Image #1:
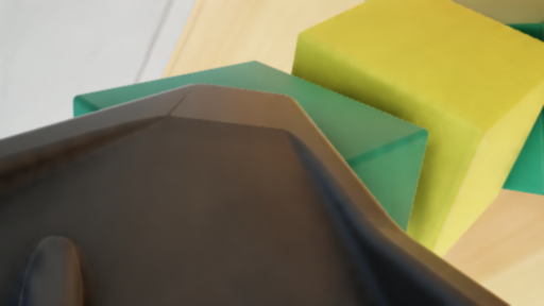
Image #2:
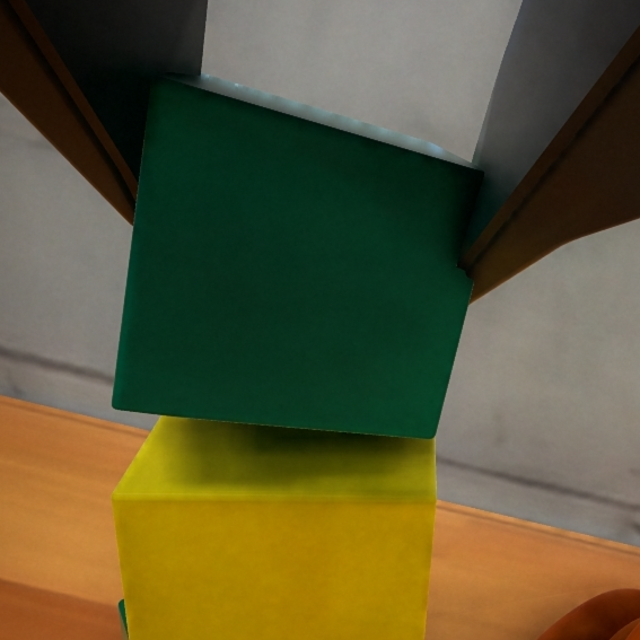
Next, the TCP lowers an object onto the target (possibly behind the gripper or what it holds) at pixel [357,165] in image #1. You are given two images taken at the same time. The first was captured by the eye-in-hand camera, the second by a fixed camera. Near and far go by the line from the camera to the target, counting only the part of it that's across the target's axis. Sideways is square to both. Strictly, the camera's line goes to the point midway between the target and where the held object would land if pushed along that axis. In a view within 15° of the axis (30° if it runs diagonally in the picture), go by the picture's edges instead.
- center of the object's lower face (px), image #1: [319, 187]
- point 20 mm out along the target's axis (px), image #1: [263, 236]
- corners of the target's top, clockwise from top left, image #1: [295, 29], [485, 131], [414, 291], [267, 188]
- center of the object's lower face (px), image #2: [281, 375]
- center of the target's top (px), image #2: [303, 425]
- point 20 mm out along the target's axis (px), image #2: [303, 258]
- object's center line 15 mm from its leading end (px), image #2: [305, 247]
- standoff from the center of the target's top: 5.3 mm
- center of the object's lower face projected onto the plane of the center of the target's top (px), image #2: [281, 415]
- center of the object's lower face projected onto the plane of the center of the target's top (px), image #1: [341, 170]

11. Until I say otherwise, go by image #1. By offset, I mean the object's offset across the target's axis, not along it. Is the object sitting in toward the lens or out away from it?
out

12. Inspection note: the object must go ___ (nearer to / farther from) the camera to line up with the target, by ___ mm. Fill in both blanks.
Nearer to, 3.2 mm

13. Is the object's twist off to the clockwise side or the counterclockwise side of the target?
counterclockwise

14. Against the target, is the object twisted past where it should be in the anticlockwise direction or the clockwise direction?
anticlockwise

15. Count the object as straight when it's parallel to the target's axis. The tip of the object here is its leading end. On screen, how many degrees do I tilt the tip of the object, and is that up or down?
9.6°, up
